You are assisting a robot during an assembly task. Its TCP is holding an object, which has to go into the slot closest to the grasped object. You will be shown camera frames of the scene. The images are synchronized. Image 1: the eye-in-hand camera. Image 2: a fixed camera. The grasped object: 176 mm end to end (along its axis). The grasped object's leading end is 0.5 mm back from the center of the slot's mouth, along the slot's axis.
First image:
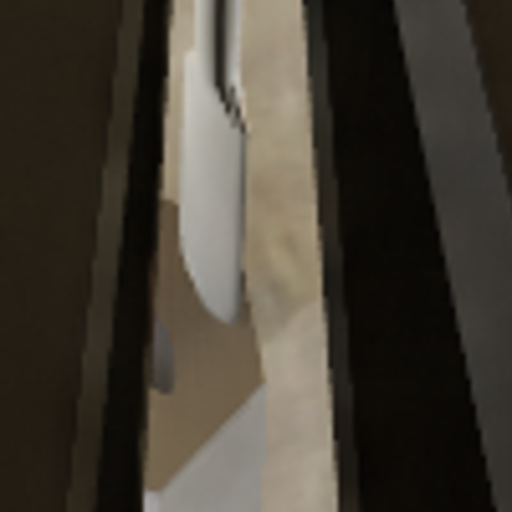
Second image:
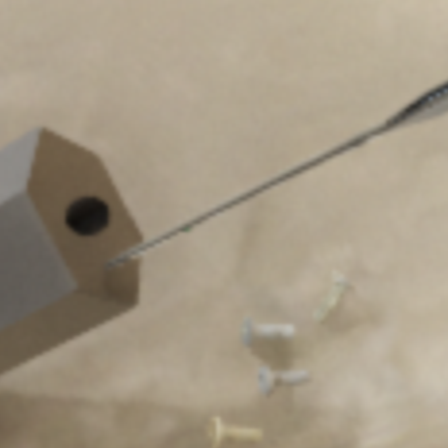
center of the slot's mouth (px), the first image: (133, 327)
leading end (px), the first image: (208, 302)
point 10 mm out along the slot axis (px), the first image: (131, 259)
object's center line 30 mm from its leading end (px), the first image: (215, 82)
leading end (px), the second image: (108, 265)
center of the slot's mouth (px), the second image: (88, 215)
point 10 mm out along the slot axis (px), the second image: (176, 167)
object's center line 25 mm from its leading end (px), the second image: (351, 143)
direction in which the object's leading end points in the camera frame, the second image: [-0.90, 0.42, 0.14]
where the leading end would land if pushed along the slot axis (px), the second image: (103, 267)
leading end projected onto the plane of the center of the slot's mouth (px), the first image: (208, 306)
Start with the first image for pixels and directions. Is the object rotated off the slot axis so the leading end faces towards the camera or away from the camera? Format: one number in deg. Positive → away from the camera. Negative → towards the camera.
0
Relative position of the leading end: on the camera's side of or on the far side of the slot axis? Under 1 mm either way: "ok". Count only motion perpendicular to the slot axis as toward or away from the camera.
far side
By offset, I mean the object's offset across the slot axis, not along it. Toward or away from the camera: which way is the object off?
Away from the camera
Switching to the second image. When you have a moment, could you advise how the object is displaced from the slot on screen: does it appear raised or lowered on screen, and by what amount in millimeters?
Lowered, 4.8 mm
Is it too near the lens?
Yes
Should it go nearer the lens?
No
